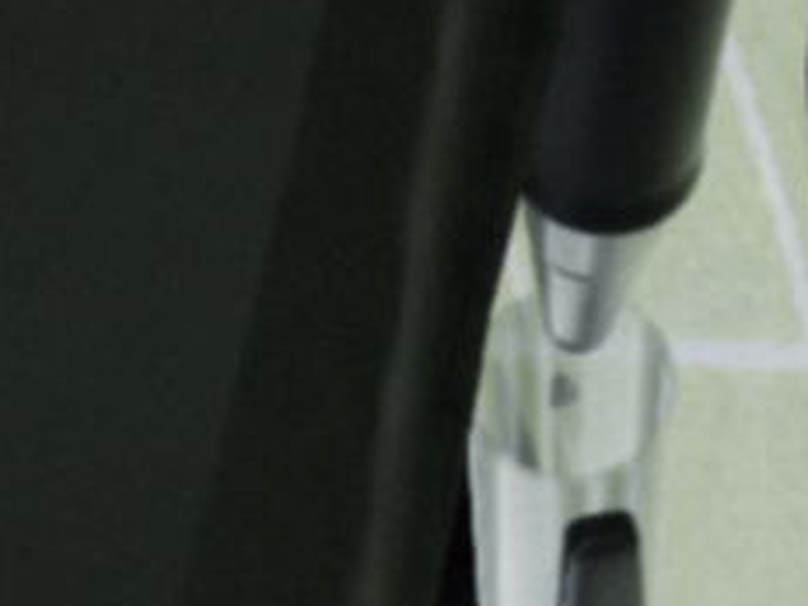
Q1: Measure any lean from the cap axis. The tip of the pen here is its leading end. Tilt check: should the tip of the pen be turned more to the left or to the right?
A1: right

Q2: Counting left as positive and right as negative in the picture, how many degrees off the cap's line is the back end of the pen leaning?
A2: -4°

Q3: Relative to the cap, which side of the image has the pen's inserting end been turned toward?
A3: Left

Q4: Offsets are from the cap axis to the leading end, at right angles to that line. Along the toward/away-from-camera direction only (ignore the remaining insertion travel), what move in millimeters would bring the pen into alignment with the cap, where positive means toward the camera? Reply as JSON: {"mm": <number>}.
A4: {"mm": 2}
